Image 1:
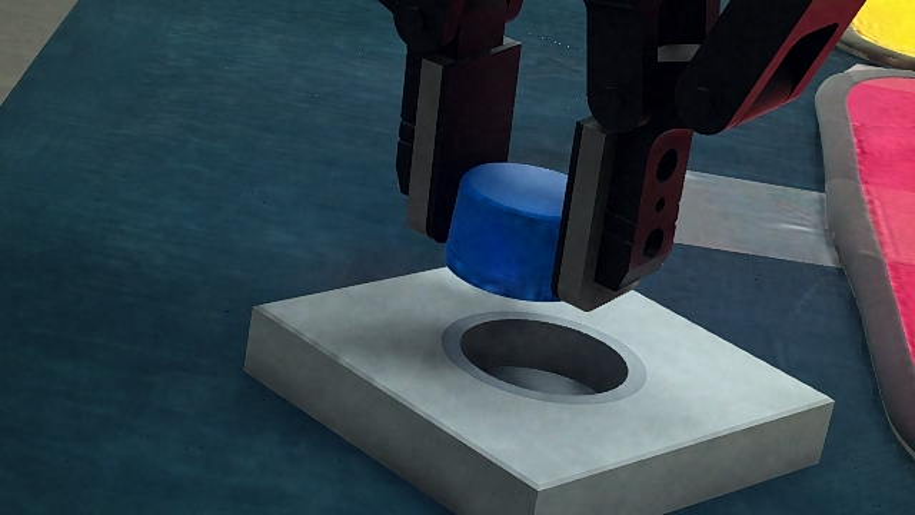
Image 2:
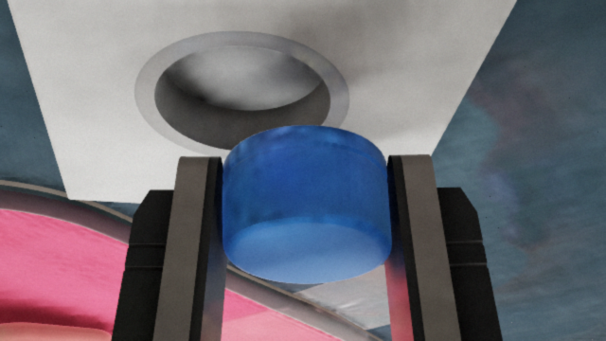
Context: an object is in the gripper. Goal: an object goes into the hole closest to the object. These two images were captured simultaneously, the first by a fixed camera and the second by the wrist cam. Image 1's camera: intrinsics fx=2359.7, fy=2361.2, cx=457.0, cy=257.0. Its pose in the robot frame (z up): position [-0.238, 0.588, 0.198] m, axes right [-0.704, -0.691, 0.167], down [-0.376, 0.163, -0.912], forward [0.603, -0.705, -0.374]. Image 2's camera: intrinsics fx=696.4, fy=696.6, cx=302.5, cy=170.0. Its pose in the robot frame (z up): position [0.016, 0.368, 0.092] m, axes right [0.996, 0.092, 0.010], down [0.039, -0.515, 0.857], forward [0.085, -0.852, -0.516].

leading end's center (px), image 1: [519, 272]
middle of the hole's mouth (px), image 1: [544, 356]
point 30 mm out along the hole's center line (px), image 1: [573, 211]
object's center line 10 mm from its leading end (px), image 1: [528, 224]
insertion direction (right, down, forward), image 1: [-0.17, 0.91, 0.37]
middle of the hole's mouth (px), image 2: [243, 104]
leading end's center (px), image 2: [305, 168]
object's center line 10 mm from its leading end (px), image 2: [305, 218]
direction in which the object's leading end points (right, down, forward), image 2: [-0.01, -0.86, 0.51]
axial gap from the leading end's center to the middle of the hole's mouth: 12.4 mm
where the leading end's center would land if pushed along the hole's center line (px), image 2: [304, 113]
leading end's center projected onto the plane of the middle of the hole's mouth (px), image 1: [508, 329]
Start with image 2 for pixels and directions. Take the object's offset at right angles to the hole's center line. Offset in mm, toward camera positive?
-2.7 mm
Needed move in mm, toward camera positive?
2.7 mm
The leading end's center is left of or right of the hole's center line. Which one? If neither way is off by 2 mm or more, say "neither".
right
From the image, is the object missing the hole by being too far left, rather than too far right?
No
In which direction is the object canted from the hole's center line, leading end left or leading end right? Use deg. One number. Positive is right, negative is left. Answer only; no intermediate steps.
0.1
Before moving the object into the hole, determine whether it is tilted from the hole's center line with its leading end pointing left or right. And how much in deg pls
0.1 degrees right
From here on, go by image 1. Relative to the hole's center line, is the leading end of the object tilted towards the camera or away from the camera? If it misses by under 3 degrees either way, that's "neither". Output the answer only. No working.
neither
